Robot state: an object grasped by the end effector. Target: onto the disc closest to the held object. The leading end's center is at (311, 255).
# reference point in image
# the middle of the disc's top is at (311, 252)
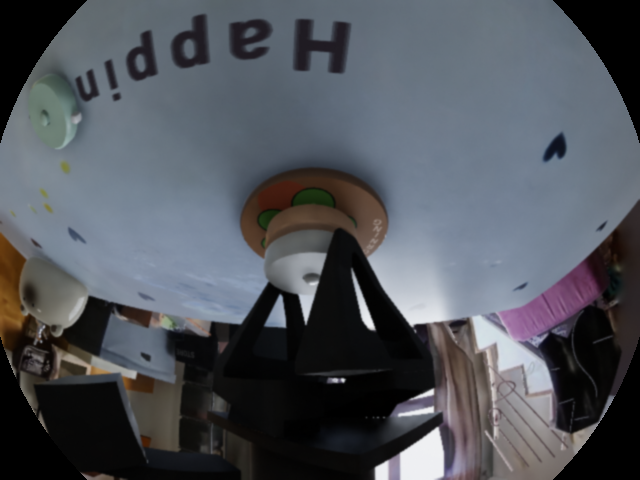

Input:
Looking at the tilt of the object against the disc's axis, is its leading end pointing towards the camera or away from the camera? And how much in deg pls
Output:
1° towards
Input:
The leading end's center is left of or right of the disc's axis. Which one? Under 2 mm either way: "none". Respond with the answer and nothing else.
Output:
none
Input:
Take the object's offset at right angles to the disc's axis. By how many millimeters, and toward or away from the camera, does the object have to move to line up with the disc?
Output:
2.4 mm toward the camera.
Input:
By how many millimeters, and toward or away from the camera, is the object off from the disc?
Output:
2.4 mm away from the camera.
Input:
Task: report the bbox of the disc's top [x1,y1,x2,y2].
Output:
[264, 221, 358, 275]
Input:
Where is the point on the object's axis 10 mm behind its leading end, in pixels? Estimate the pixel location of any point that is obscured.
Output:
(312, 270)
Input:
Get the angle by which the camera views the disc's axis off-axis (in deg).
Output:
56
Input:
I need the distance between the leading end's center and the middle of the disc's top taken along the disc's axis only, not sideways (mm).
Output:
0.7
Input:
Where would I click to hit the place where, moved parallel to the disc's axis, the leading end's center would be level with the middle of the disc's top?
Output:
(311, 254)
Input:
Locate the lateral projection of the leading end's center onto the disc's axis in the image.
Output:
(311, 253)
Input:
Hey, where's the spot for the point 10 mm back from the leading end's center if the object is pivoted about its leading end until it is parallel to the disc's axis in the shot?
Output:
(311, 269)
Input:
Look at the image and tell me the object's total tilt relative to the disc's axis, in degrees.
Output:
1
